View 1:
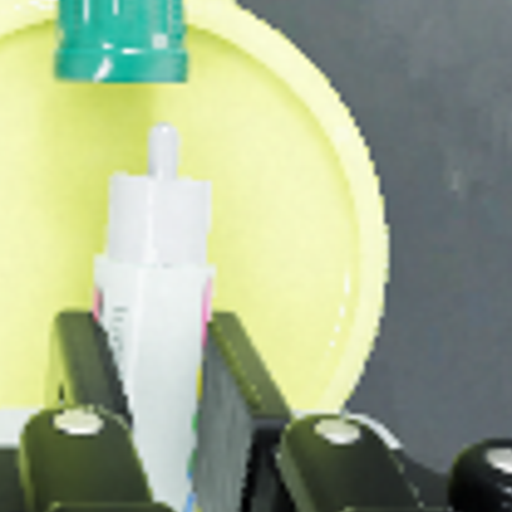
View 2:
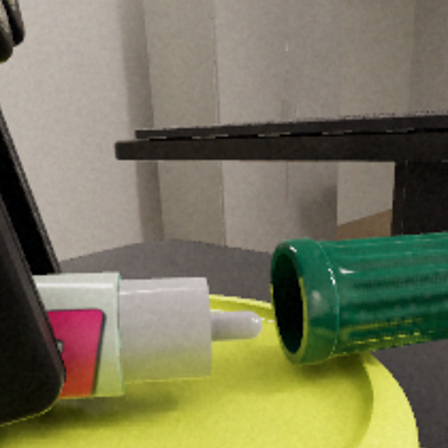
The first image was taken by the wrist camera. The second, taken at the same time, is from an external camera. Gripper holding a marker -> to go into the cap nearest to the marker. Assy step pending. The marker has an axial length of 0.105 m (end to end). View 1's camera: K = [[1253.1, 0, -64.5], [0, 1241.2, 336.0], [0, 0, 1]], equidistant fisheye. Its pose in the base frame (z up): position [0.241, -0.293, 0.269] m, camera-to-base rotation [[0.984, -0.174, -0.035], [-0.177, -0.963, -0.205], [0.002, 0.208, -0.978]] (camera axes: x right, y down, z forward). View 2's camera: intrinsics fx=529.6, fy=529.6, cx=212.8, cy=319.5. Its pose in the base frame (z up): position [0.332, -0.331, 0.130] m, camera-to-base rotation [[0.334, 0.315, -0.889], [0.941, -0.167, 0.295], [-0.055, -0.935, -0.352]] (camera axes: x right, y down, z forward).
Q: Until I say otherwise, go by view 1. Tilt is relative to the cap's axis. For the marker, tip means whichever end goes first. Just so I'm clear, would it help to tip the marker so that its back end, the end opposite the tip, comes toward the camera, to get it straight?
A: No

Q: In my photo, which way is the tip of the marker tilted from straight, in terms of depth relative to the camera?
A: Away from the camera

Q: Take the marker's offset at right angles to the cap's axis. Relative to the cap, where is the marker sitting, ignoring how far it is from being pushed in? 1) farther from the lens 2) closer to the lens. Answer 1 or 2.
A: 1

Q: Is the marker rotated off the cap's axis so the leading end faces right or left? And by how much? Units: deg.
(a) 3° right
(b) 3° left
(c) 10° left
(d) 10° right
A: a

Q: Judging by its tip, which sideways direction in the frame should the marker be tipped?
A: Left

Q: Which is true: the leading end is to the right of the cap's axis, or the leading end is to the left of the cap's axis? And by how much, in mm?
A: 6 mm right

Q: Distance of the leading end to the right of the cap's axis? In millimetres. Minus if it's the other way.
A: 6
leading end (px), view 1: [165, 122]
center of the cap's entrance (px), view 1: [120, 81]
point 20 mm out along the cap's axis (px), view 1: [120, 230]
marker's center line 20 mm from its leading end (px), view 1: [155, 270]
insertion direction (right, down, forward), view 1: [-0.01, -0.98, -0.21]
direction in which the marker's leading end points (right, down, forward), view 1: [0.05, -0.99, -0.16]
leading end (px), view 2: [262, 324]
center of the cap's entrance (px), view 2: [286, 303]
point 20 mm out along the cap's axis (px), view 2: [151, 319]
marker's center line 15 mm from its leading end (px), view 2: [150, 330]
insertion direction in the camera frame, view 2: [0.98, -0.11, 0.14]
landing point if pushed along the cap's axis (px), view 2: [300, 320]
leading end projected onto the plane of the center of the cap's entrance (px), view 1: [165, 82]

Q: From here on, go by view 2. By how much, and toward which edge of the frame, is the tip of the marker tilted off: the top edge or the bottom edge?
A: 4° toward the bottom edge

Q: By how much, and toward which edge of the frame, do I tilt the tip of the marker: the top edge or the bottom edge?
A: 4° toward the top edge

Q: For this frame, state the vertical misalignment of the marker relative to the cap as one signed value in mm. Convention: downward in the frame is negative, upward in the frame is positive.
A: -3 mm

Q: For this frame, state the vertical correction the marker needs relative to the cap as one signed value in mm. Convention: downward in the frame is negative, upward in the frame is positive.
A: +3 mm
